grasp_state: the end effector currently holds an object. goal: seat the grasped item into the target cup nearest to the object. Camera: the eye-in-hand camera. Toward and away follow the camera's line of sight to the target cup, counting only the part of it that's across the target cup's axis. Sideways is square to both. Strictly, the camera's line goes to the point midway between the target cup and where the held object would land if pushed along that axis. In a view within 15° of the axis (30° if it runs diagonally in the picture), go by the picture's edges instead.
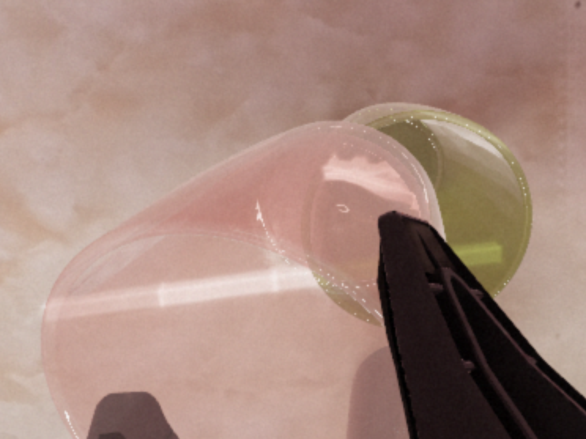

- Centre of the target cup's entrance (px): (418, 227)
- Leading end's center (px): (342, 210)
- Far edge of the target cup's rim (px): (454, 317)
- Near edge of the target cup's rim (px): (377, 128)
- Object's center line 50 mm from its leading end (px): (294, 297)
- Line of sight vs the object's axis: 29.8°
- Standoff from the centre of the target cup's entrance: 16.2 mm
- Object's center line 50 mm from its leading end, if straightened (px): (358, 275)
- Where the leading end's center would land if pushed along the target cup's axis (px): (339, 195)
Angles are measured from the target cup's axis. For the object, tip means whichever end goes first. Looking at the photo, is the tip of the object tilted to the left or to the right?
To the right.
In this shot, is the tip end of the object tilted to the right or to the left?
It's tilted to the right.
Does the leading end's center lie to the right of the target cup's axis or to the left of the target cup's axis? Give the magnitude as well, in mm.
Left, 21.1 mm
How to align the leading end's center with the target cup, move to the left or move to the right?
Right
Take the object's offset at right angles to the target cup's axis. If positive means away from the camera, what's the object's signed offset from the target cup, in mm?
-22.4 mm
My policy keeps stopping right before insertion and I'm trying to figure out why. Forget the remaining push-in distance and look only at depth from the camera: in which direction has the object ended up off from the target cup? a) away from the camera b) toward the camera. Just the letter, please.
b
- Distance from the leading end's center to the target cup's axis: 30.7 mm
